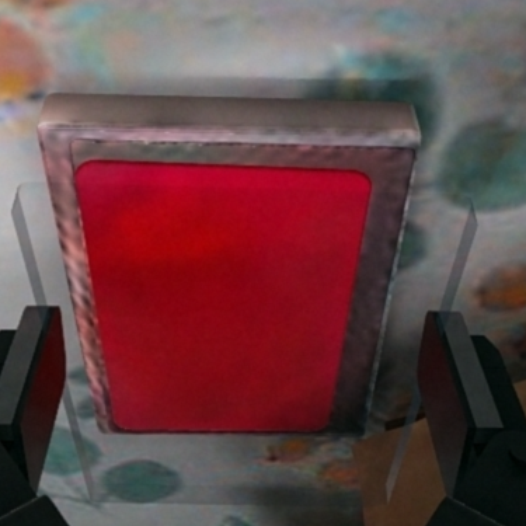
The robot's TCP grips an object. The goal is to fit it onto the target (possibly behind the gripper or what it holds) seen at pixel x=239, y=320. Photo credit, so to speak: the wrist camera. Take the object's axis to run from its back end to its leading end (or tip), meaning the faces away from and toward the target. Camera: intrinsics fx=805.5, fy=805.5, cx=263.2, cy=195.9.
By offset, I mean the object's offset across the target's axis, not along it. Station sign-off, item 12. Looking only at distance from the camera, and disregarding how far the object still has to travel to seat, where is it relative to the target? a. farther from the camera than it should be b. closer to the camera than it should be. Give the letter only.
b
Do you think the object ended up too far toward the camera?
Yes
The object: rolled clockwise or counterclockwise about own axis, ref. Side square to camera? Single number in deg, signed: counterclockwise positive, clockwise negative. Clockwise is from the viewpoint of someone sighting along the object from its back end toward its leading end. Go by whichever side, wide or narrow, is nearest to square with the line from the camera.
-2
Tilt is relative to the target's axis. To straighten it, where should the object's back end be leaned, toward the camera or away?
It should be leaned toward the camera.
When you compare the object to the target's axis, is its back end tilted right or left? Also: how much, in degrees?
left, 1°
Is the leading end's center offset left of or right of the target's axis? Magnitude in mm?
right, 2 mm
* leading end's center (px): x=247, y=374
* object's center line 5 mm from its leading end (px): x=247, y=393
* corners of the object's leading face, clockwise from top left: x=15, y=181, x=494, y=192, x=384, y=488, x=94, y=486
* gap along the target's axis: 22 mm
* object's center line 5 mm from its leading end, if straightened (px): x=247, y=393
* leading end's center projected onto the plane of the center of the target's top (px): x=246, y=299
